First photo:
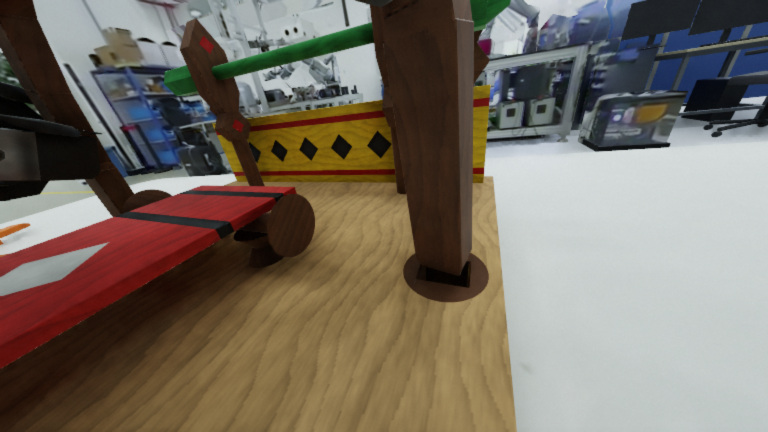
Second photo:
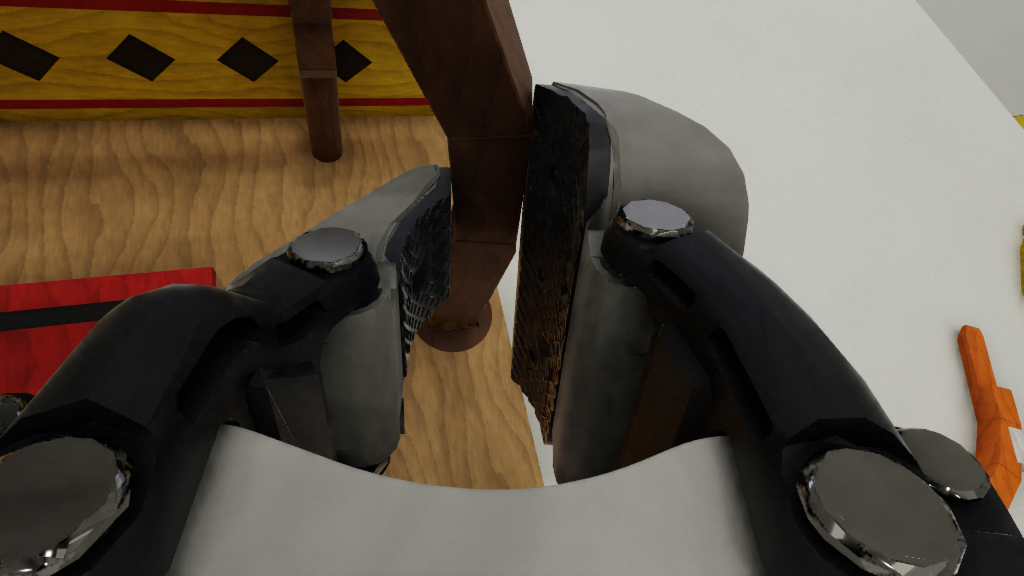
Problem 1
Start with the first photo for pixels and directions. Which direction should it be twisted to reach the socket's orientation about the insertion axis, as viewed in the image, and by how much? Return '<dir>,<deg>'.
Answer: counterclockwise,12
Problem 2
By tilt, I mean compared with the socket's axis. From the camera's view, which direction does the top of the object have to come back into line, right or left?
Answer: Right
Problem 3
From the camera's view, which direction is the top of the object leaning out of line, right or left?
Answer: Left
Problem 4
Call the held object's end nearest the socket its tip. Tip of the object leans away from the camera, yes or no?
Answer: Yes
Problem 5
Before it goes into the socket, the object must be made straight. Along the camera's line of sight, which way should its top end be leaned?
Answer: Away from the camera
